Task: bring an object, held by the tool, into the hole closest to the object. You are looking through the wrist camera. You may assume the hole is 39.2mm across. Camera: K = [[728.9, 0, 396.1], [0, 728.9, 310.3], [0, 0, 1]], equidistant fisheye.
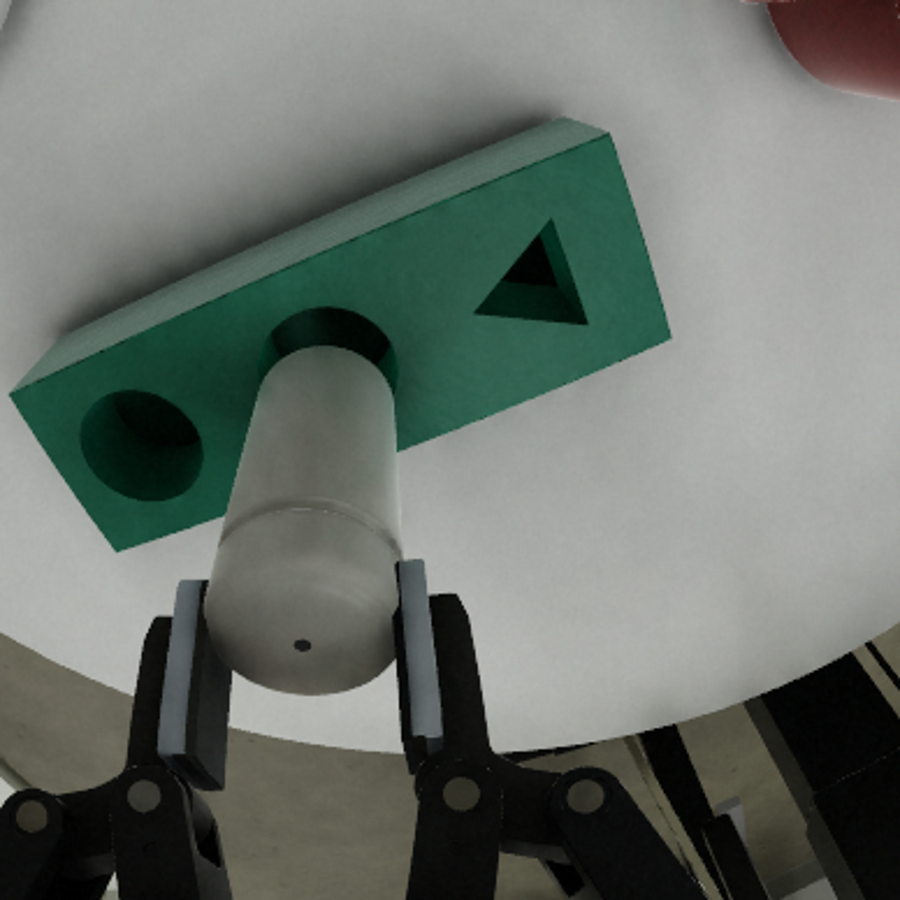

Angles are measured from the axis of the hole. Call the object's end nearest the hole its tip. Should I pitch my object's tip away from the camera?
Yes.

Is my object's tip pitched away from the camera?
No.

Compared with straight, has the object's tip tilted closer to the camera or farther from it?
Closer to the camera.

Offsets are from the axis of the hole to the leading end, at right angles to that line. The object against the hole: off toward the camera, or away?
away
